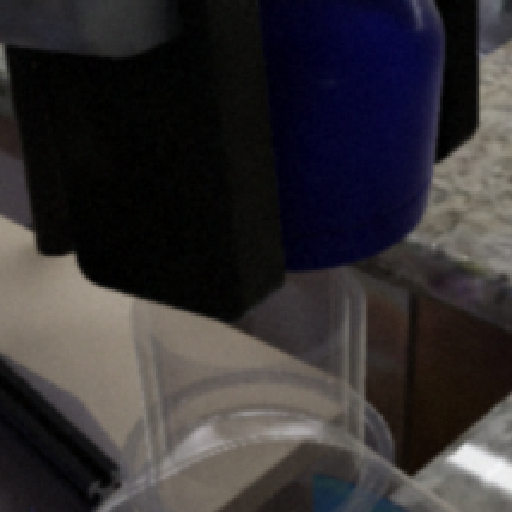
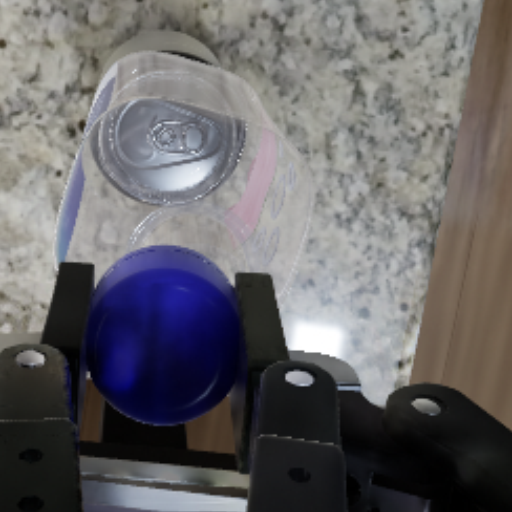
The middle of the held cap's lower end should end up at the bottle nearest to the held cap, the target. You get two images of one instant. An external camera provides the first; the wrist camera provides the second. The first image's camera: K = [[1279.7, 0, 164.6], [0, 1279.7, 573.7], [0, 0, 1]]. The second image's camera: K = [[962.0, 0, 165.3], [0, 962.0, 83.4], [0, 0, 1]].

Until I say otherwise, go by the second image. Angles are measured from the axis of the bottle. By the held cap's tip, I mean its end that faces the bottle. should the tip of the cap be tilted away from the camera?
no
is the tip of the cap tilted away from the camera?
yes
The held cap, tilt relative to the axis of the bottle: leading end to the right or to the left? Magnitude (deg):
right, 0.9°
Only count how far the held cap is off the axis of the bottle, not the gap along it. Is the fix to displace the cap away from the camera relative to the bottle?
Yes
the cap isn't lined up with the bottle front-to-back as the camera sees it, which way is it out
forward, toward the camera
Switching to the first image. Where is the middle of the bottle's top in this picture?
(247, 305)
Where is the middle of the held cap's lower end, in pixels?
(280, 190)
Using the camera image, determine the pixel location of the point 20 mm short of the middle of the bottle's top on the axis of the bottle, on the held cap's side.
(237, 130)
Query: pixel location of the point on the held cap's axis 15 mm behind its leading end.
(286, 49)
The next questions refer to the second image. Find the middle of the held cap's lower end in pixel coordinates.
(164, 318)
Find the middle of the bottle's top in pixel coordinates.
(196, 300)
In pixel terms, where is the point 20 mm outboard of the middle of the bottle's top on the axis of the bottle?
(202, 338)
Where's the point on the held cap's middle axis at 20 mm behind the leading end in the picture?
(164, 354)
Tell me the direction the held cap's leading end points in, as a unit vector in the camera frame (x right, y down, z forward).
[0.00, -0.08, 1.00]
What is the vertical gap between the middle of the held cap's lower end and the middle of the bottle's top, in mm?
10.0 mm
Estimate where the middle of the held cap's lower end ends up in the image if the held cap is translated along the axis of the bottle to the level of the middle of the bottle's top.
(163, 300)
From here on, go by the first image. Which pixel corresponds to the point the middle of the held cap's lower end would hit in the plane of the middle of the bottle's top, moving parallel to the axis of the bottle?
(283, 273)
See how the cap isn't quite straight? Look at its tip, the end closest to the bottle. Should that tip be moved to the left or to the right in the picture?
Right
